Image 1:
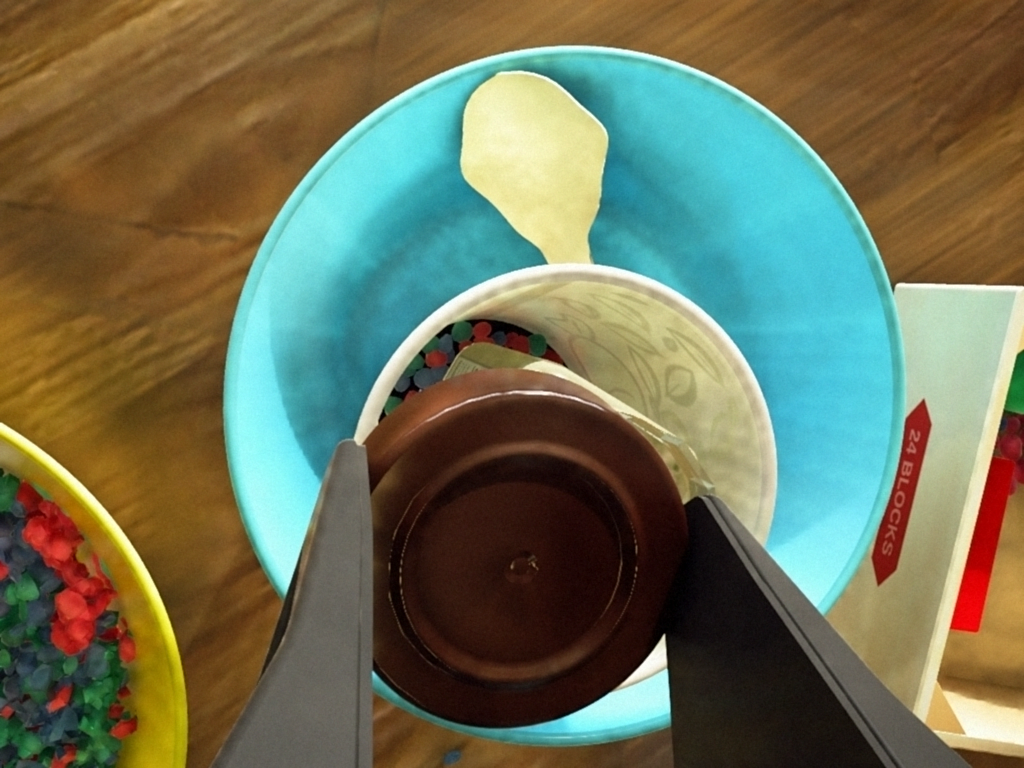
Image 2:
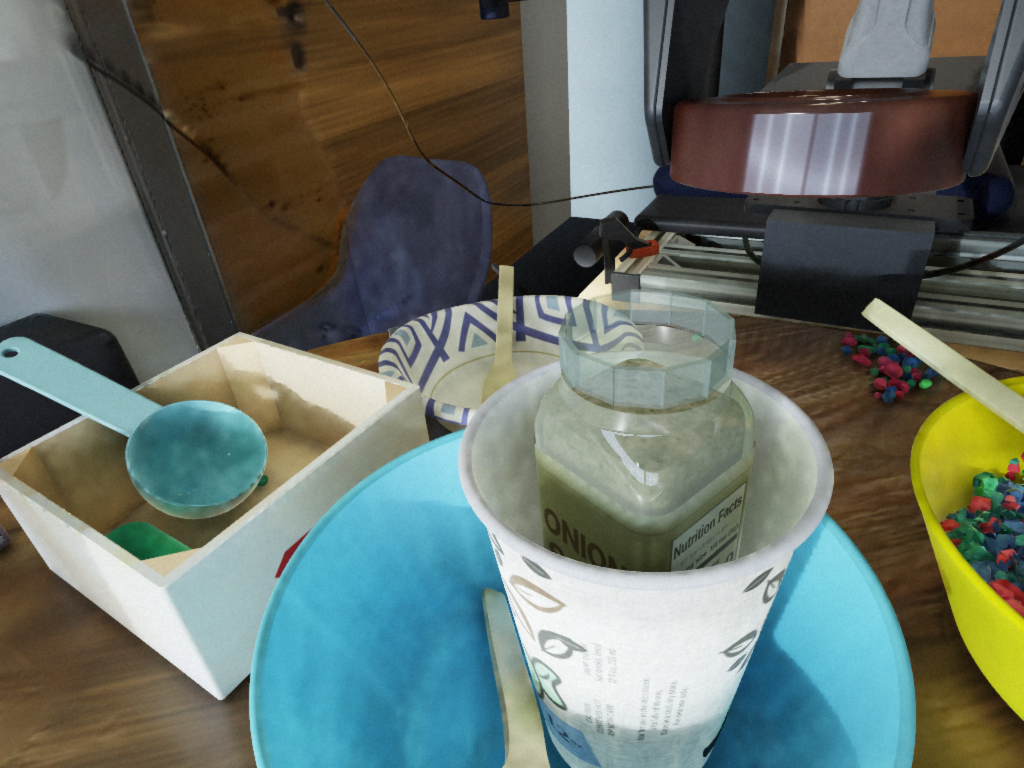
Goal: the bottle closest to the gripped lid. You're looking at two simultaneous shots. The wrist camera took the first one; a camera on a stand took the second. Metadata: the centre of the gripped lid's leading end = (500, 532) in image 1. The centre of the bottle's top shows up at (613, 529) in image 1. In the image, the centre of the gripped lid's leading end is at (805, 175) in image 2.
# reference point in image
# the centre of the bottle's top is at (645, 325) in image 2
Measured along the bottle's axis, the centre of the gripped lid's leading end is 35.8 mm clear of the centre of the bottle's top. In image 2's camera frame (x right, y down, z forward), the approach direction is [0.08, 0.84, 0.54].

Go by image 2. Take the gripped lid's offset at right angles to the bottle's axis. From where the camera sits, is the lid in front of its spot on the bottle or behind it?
in front

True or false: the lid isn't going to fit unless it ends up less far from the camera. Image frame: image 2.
False

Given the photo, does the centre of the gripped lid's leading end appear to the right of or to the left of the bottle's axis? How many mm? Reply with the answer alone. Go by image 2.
right, 26.6 mm

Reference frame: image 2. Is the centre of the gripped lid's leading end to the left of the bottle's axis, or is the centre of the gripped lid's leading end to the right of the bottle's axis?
right

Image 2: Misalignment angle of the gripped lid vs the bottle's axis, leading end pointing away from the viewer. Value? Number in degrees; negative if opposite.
-8

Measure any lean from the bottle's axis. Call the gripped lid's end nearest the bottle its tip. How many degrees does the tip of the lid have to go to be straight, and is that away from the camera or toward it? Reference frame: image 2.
8°, away from the camera
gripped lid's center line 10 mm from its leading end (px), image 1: (516, 561)
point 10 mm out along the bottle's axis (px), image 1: (632, 544)
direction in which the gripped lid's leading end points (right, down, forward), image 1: [-0.21, -0.23, 0.95]
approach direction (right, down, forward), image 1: [-0.21, -0.10, 0.97]
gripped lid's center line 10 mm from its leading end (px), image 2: (815, 110)
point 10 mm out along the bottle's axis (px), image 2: (647, 284)
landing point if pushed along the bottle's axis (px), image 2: (776, 358)
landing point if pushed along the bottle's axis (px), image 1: (457, 481)

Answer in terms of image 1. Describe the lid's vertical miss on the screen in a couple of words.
Too far up
